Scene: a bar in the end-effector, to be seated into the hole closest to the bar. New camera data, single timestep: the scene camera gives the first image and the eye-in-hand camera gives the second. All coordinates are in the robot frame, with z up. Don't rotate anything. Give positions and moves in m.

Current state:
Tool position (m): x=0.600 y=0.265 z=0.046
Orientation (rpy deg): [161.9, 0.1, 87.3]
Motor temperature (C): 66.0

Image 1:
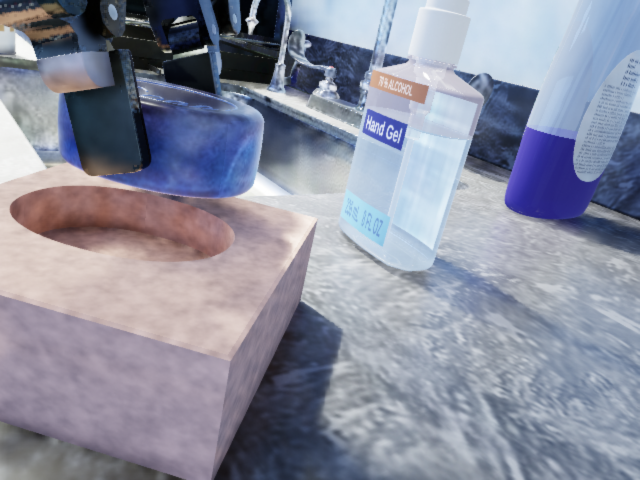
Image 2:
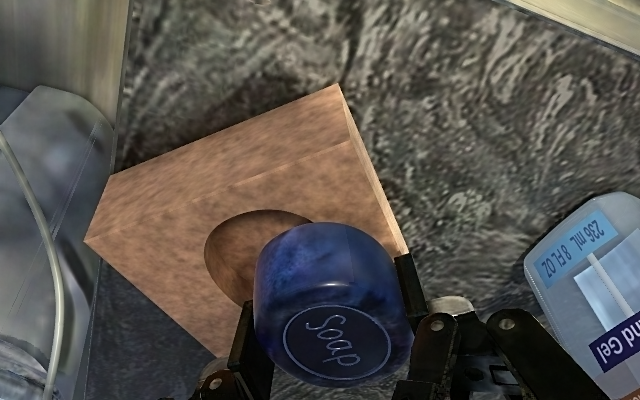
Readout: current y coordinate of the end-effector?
0.265
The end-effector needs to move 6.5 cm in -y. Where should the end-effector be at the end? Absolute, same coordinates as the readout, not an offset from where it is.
x=0.600 y=0.200 z=0.046
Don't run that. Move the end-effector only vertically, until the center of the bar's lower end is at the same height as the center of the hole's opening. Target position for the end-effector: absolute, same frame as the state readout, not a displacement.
x=0.600 y=0.265 z=0.033
